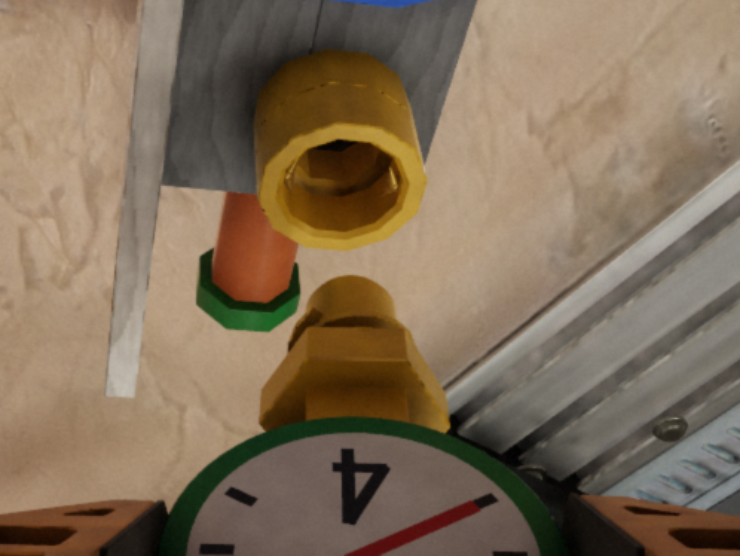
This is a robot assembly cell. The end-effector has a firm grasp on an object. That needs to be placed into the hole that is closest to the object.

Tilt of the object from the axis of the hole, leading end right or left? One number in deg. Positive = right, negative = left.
+3
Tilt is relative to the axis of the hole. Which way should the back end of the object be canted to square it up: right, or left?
It should be canted right.
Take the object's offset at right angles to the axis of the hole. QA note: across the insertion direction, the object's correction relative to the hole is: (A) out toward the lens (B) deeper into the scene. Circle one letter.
A
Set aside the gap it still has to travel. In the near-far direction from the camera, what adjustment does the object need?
Move it nearer the camera.
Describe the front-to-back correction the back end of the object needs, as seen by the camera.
Leaning away from the camera
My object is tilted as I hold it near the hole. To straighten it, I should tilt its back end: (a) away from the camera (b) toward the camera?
a
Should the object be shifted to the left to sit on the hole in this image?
No
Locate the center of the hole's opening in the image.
[342, 191]
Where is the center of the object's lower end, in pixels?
[350, 307]
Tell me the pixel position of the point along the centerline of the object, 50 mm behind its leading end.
[358, 537]
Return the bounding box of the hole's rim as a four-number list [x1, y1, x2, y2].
[280, 142, 405, 236]
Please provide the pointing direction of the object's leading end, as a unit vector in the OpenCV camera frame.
[0.03, -0.50, 0.87]
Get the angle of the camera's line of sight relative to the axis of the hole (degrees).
41°
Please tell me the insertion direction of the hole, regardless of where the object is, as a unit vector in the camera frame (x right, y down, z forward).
[-0.05, -0.66, 0.75]
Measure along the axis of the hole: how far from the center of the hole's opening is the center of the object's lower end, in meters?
0.0209 m
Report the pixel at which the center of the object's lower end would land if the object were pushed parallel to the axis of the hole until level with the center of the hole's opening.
[338, 222]
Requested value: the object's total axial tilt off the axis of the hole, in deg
12°
